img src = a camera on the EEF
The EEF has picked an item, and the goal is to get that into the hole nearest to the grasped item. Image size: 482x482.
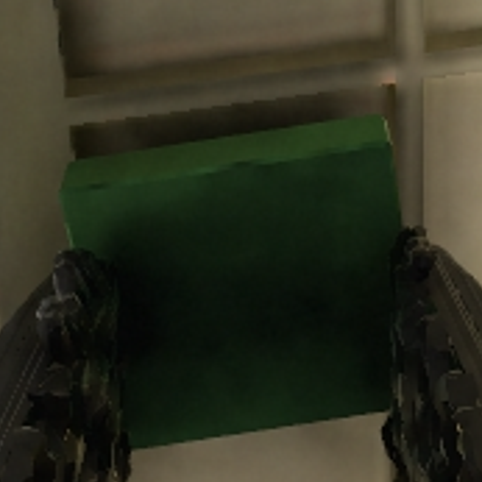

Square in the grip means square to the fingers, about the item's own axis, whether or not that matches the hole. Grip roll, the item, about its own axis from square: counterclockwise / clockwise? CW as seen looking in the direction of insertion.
Counterclockwise

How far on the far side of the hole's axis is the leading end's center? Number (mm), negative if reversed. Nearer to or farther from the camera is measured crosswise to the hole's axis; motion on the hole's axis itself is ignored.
0

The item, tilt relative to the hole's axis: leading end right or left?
Right

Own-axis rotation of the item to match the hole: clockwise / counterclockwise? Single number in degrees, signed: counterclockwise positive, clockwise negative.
-6

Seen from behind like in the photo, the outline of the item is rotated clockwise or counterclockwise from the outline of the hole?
counterclockwise

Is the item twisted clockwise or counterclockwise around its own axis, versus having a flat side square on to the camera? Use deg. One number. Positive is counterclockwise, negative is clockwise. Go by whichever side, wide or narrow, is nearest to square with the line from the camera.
9
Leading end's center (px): x=251, y=269
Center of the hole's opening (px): x=245, y=244
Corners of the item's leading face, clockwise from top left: x=65, y=159, x=384, y=110, x=420, y=369, x=129, y=413
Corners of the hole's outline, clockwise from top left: x=64, y=122, x=397, y=81, x=401, y=350, x=99, y=400
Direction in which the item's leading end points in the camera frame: [-0.06, -0.34, 0.94]
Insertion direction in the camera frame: [-0.20, -0.33, 0.92]
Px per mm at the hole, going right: 11.7
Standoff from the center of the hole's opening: 3 mm
